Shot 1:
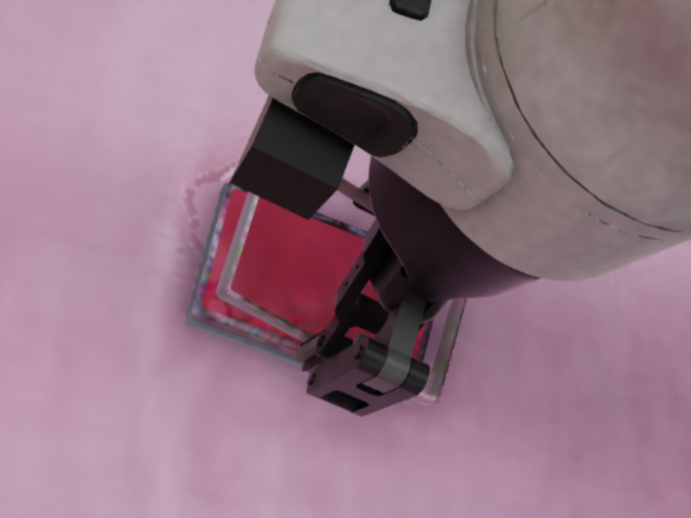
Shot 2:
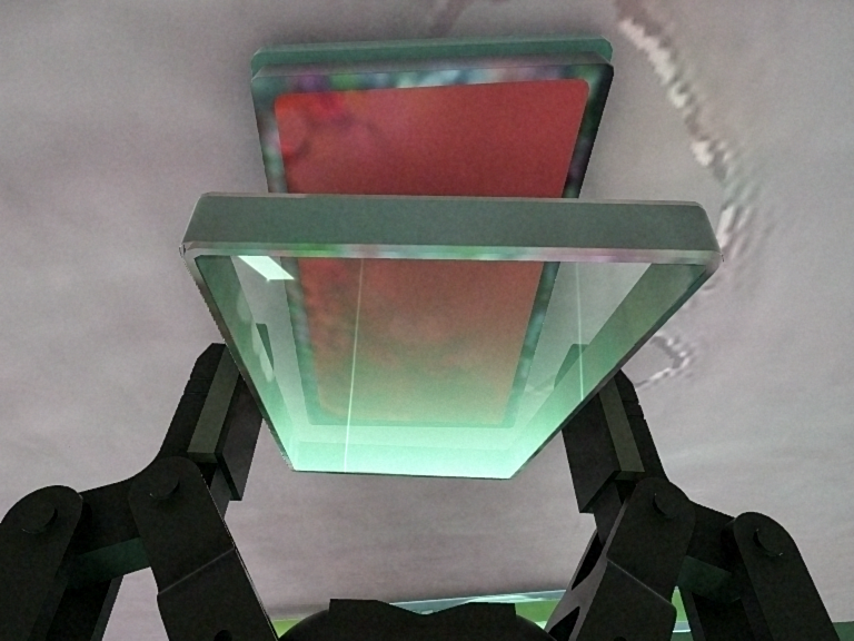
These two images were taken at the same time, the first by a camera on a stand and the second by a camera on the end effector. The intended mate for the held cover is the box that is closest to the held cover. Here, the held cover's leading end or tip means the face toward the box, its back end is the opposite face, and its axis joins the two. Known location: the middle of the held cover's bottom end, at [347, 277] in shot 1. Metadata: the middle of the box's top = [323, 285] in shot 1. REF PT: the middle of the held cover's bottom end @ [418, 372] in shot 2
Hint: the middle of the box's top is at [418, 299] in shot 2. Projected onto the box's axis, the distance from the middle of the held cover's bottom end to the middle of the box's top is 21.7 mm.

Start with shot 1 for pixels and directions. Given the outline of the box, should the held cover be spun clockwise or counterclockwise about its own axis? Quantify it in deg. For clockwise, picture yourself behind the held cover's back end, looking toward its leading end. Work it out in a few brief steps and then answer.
Across its leading end, its midline runs from [321, 353] to [371, 207]
Matched to the box, that would run from [324, 355] to [369, 205]
So it's rolled about 3° clockwise
=> 3 degrees counterclockwise
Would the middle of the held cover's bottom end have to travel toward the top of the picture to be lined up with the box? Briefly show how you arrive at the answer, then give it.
Leading end at [347, 277], box at [323, 285]
Gap along the axis ≈ 21.7 mm
Pushed straight on, it lands at [335, 289]
Its miss has a component of 3.2 px toward the bottom of the picture
Scale that way ≈ 1.89 px/mm
Offset = 3.2 / 1.89 = 1.7 mm
=> yes
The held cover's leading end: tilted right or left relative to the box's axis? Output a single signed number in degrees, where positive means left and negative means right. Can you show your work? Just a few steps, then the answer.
Leading end at [347, 277]
10 mm back along its center line: [359, 273]
If it were straight, that would be at [354, 271]
The difference has a component of 5.3 px right
At about 2.03 px/mm, that's 5.3 / 2.03 = 2.6 mm
Its back end leans asin(2.6 / 10) = 15° that way, so its leading end points left
=> 15
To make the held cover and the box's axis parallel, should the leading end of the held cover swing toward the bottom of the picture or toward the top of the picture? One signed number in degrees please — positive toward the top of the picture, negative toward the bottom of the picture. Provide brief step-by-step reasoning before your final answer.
Leading end at [347, 277]
10 mm back along its center line: [359, 273]
If it were straight, that would be at [354, 271]
The difference has a component of 1.8 px toward the bottom of the picture
At about 2.02 px/mm, that's 1.8 / 2.02 = 0.9 mm
Its back end leans asin(0.9 / 10) = 5° that way, so its leading end points toward the top of the picture
=> -5
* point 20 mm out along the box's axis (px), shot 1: [334, 273]
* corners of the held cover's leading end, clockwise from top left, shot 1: [266, 141], [464, 265], [425, 406], [201, 292]
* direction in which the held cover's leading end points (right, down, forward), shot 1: [-0.53, 0.19, 0.83]
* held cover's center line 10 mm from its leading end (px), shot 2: [417, 408]
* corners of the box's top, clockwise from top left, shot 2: [233, 48], [619, 67], [514, 430], [308, 427]
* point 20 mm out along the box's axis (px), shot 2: [418, 350]
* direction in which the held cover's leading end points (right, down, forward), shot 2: [0.01, -0.85, 0.53]
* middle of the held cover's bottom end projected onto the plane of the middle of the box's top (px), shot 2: [417, 316]
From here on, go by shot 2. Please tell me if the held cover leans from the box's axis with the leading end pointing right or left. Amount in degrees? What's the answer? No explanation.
2 degrees right
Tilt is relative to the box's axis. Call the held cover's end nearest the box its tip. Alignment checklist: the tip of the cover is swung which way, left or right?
right
